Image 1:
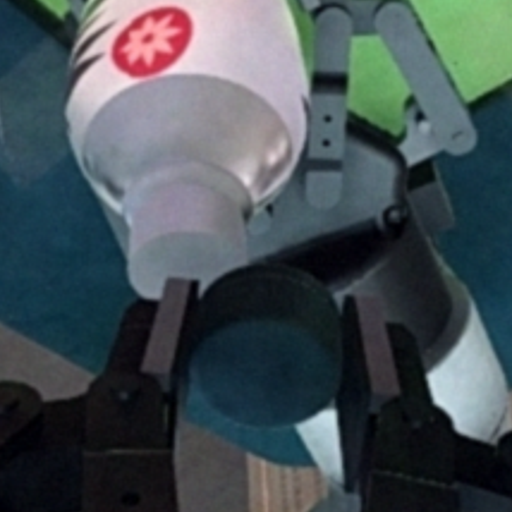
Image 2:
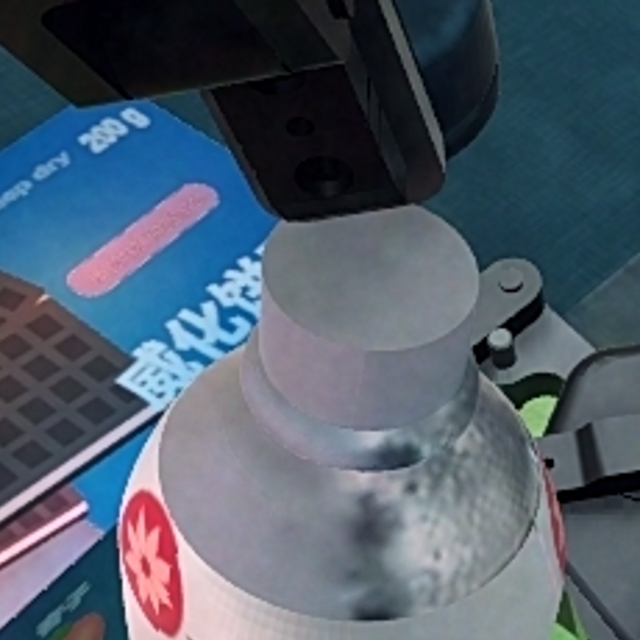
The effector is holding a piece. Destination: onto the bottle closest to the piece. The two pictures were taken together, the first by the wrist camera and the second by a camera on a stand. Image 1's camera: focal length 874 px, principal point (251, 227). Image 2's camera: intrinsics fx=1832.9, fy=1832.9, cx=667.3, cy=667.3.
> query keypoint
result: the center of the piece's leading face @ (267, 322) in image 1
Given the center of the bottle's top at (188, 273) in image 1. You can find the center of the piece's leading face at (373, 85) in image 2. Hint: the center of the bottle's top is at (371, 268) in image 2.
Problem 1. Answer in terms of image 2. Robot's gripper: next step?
Tilt the piece's back end 13° to the right and 8° further from the camera, pivoting on its leading end. Move the piece 2.1 mm to the right and 17.0 mm nearer to the camera. Then slide it straight on.
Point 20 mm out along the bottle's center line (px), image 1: (187, 345)
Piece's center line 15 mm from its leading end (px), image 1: (265, 369)
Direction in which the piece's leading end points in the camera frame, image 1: [0.04, -0.54, 0.84]
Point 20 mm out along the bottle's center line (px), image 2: (385, 144)
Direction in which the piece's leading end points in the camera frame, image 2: [0.01, 0.44, 0.90]
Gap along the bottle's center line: 14.1 mm
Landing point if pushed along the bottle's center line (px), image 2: (364, 172)
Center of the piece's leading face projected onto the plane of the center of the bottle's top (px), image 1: (263, 272)

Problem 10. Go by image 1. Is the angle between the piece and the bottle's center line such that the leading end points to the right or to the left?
Right

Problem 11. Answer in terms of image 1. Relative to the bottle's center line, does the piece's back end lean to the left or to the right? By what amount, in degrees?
Left, 5°

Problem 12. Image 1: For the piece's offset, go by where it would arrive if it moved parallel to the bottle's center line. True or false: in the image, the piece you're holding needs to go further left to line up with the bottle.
True

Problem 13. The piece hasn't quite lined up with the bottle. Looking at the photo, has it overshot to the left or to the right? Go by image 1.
It has overshot to the right.
